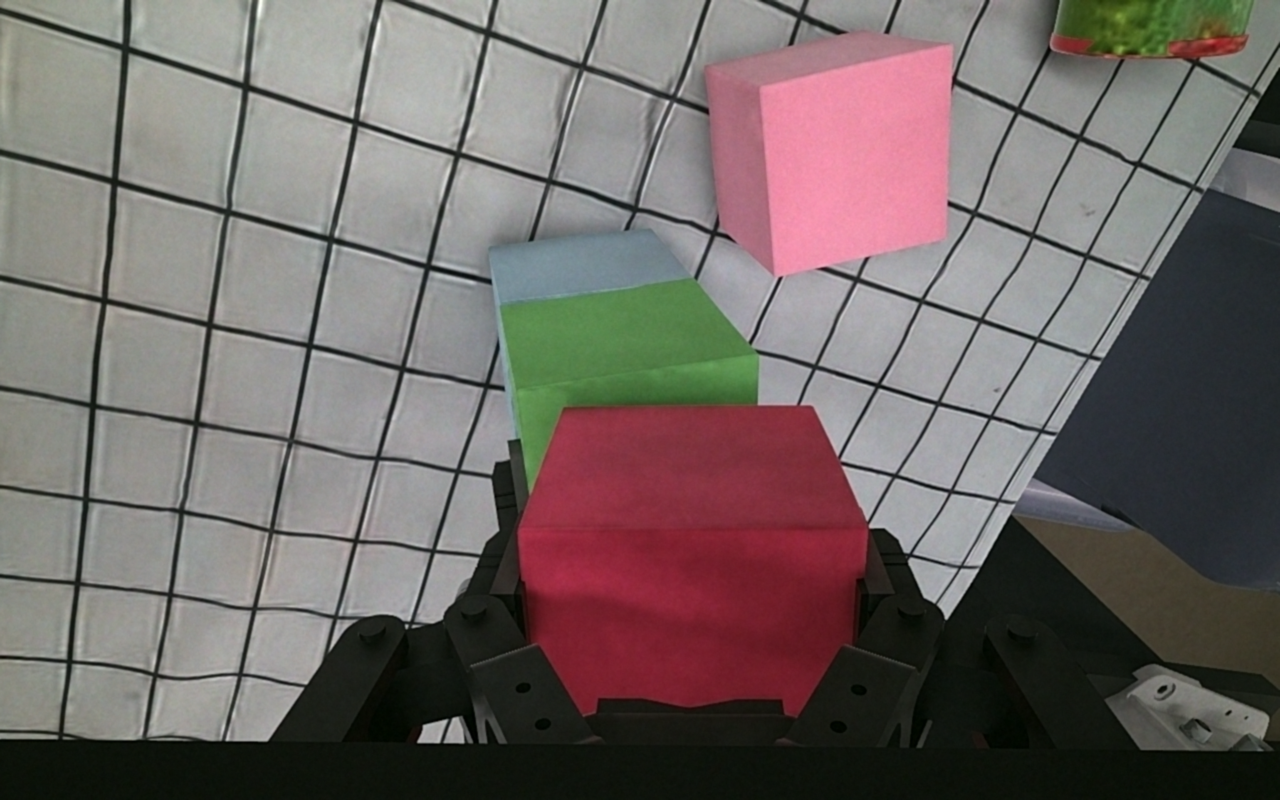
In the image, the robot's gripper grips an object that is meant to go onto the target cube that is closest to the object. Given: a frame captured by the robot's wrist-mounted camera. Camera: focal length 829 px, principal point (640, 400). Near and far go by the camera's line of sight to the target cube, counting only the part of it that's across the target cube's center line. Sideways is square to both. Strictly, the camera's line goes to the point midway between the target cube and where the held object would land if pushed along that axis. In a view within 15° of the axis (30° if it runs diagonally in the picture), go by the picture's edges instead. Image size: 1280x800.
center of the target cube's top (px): (647, 472)
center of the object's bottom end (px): (688, 517)
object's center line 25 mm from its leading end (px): (688, 561)
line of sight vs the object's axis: 28°
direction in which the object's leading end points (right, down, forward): [0.05, -0.34, 0.94]
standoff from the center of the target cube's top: 16.4 mm
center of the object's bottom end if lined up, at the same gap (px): (660, 503)
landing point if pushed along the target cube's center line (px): (674, 486)
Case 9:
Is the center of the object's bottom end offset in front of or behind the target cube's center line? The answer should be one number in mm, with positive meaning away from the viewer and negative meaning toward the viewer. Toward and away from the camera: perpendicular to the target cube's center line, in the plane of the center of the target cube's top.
+8.8
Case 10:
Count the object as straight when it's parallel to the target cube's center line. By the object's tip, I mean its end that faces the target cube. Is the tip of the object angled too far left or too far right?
Too far right
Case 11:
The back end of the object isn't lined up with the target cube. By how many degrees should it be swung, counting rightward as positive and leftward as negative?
+11°
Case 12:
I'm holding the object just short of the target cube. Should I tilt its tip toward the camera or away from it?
Toward the camera.
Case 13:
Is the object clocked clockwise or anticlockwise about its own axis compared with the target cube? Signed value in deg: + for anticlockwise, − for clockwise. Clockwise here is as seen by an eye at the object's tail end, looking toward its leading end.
-2
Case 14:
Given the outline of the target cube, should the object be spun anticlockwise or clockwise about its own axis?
anticlockwise
